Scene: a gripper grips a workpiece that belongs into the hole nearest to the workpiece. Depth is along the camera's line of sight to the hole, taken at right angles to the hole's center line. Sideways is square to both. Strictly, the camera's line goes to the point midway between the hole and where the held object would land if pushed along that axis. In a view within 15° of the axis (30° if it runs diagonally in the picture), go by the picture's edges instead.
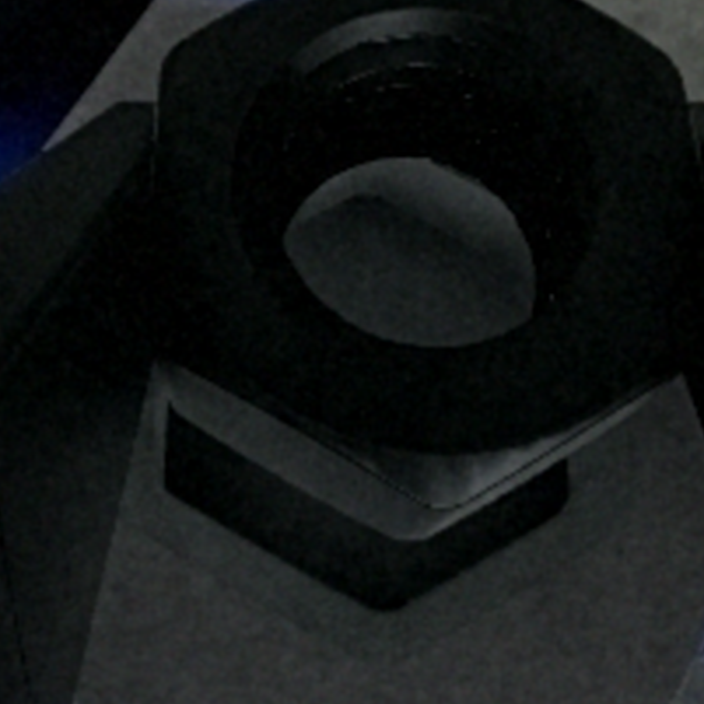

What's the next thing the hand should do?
Move the workpiece 3.4 mm closer to the camera. Then push it straight in.
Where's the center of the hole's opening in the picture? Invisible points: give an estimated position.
[381, 363]
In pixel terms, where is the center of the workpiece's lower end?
[401, 291]
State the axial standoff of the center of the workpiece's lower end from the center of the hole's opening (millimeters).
13.8
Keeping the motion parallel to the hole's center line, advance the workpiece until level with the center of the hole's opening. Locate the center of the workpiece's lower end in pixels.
[387, 332]
